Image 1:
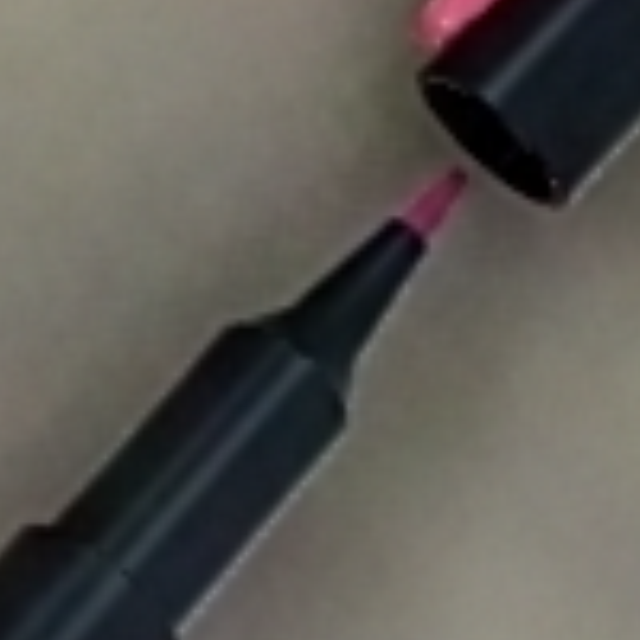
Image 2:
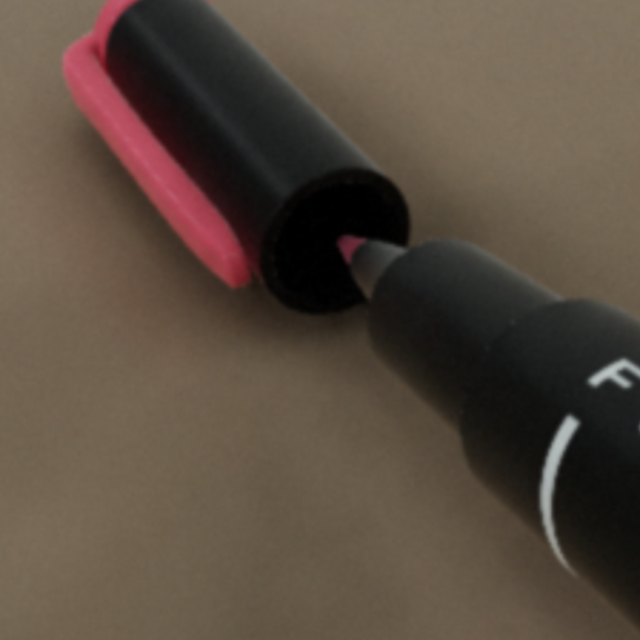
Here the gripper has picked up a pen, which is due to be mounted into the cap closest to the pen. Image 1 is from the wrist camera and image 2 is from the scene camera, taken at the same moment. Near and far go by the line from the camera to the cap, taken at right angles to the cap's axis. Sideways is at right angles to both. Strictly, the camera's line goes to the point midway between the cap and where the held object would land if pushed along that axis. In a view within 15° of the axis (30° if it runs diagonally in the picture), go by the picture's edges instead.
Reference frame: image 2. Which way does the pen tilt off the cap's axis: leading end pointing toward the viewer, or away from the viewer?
Away
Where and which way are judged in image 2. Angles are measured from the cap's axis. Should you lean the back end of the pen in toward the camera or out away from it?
away
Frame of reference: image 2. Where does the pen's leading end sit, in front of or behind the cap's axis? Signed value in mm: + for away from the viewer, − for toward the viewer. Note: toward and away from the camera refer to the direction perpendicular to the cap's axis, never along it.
-1.9
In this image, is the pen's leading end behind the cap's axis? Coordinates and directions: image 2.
No
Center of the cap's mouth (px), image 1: (489, 141)
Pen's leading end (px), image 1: (463, 170)
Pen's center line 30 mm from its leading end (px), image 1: (111, 580)
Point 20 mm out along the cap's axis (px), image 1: (230, 416)
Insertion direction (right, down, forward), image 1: [0.69, -0.72, 0.10]
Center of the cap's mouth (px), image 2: (337, 244)
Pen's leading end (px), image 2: (342, 241)
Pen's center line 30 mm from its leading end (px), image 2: (554, 400)
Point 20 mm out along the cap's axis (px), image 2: (485, 411)
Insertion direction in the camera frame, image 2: [-0.42, -0.45, 0.79]
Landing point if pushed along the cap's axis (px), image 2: (326, 222)
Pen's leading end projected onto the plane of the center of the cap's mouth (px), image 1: (496, 135)
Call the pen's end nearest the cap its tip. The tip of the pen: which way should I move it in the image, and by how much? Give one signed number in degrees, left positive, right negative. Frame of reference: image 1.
-2°
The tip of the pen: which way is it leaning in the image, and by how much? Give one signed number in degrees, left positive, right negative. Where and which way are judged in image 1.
2°
